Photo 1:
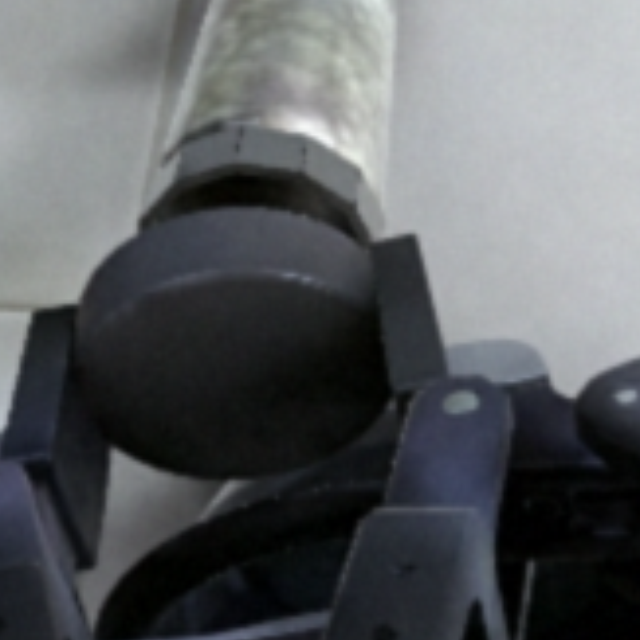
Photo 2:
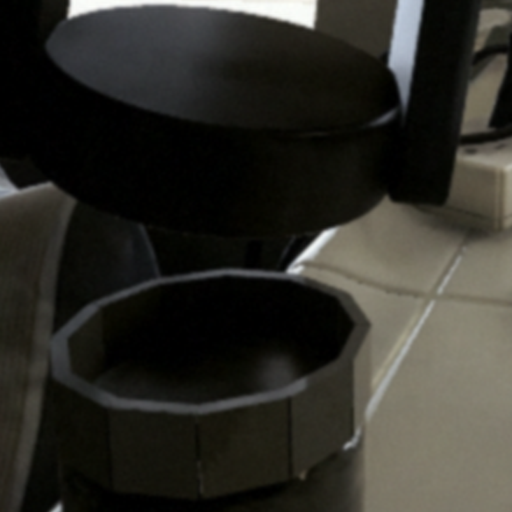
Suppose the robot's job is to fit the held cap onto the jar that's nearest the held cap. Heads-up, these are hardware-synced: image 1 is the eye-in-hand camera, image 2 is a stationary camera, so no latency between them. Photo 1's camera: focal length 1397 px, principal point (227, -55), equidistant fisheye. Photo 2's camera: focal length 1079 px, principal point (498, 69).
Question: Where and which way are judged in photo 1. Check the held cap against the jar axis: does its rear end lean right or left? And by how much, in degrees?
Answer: 12° right
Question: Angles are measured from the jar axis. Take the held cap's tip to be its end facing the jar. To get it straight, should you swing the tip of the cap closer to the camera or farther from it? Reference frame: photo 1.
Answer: farther
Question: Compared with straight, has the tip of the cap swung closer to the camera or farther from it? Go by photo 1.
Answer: closer
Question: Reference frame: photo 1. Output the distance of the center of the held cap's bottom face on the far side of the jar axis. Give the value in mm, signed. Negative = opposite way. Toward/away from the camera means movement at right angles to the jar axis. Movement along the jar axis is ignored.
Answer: -6.6
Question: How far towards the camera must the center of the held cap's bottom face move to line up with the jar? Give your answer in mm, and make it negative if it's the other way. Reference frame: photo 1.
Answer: -6.6
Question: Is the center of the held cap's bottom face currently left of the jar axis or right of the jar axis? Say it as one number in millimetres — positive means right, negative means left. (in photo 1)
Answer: -1.7
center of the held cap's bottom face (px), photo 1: (233, 321)
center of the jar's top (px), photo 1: (256, 263)
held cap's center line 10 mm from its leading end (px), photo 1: (238, 372)
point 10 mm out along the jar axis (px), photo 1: (248, 304)
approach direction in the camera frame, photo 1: [0.14, -0.46, 0.88]
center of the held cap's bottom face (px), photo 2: (217, 154)
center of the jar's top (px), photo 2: (214, 329)
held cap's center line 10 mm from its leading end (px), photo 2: (228, 82)
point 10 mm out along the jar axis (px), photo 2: (211, 256)
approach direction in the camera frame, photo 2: [-0.03, 0.97, 0.24]
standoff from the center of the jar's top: 21.3 mm
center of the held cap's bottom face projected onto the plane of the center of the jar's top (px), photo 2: (222, 305)
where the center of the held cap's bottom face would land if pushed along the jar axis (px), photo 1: (251, 230)
